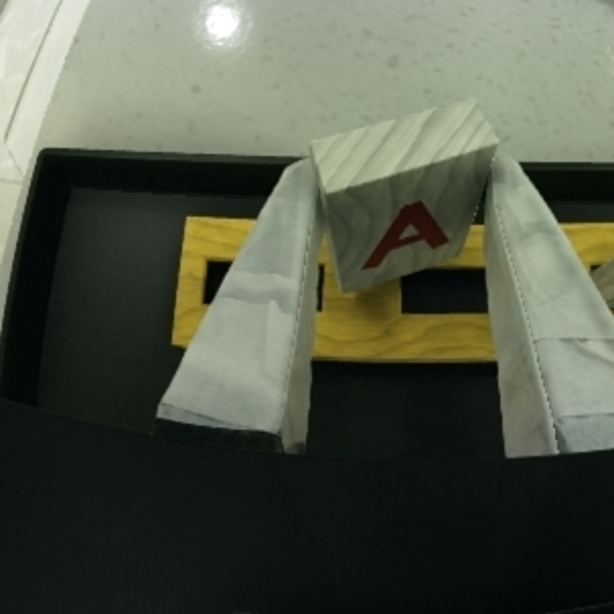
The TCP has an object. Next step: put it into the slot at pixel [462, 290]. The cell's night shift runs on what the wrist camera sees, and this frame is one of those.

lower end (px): (395, 256)
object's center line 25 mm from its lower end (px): (399, 216)
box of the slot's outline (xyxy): [399, 265, 524, 314]
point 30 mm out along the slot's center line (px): (480, 267)
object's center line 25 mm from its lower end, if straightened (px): (399, 230)
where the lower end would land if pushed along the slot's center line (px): (394, 266)
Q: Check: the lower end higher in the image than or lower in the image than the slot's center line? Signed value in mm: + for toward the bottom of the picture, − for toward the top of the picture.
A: -7.3
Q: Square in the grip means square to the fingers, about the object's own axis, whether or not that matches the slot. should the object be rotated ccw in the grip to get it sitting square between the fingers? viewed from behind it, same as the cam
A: no
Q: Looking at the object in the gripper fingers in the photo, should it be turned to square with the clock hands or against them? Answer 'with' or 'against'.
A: with
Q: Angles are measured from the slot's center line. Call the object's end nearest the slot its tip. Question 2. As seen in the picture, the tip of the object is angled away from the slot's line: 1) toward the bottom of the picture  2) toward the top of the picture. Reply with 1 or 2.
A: 1
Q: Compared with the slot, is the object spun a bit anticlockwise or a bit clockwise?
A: anticlockwise
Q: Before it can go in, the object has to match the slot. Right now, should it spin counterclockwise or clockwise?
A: clockwise
